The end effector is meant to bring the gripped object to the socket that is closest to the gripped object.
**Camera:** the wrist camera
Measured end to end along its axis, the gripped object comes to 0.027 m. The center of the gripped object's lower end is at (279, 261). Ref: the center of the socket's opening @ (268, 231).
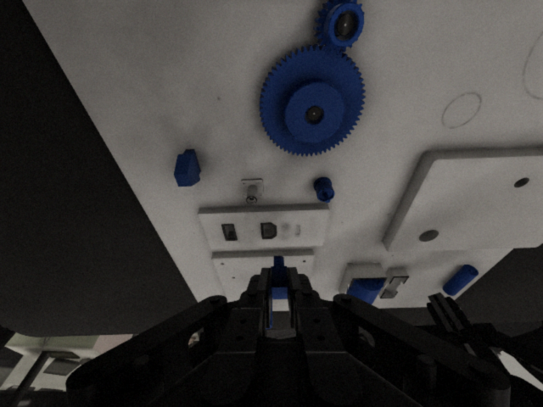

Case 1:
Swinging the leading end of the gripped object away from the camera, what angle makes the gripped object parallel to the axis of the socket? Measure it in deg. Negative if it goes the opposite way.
4
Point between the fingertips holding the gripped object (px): (279, 284)
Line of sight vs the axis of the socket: 48°
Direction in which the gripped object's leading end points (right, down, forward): [0.00, -0.70, 0.71]
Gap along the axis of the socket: 33 mm
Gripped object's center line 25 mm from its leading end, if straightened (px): (280, 290)
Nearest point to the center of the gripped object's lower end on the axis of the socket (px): (269, 261)
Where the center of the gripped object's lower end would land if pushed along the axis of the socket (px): (277, 230)
